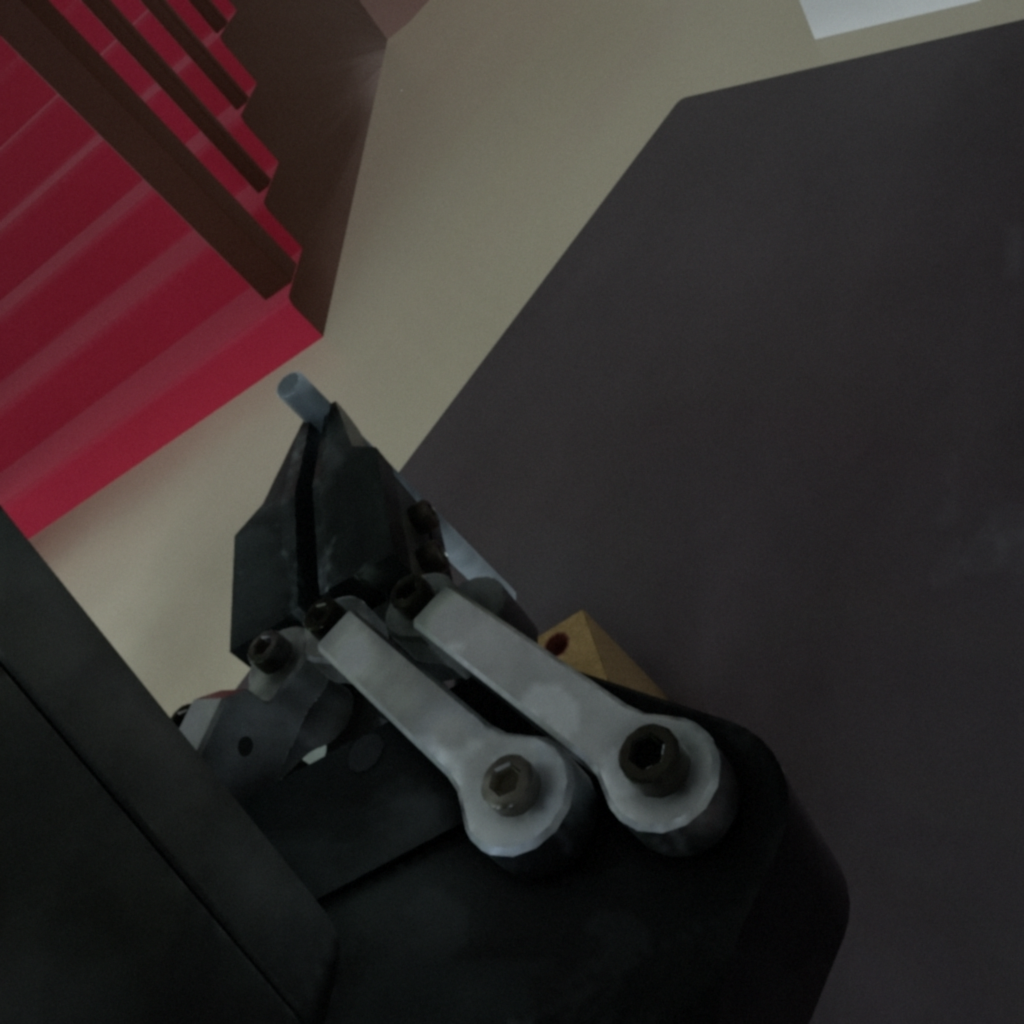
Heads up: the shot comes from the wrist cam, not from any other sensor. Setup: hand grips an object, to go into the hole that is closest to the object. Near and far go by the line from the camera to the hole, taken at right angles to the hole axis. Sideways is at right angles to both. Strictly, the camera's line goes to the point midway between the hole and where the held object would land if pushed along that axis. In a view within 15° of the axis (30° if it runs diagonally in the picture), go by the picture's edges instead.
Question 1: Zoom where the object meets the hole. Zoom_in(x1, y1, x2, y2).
zoom_in(400, 520, 580, 700)
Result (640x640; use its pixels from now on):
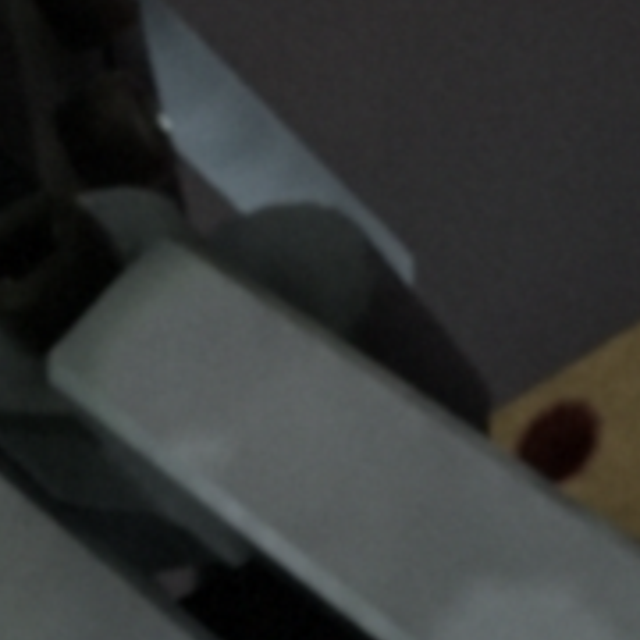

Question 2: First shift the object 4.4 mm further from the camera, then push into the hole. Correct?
No. That move goes the wrong way. Tilt the object's rear end 11° further from the camera, pivoting on its leading end. Move the object 4.4 mm nearer to the camera. Then guide it straight in.

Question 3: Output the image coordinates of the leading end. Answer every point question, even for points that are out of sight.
(379, 283)

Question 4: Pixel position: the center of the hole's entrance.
(556, 445)

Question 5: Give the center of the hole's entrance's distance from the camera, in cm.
24.2 cm

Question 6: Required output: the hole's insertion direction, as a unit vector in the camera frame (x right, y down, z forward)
[0.55, 0.59, 0.59]

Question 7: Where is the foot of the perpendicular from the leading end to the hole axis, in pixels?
(411, 306)

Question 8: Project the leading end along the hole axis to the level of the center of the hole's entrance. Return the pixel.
(524, 421)

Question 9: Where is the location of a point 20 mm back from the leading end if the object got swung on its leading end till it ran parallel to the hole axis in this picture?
(218, 131)
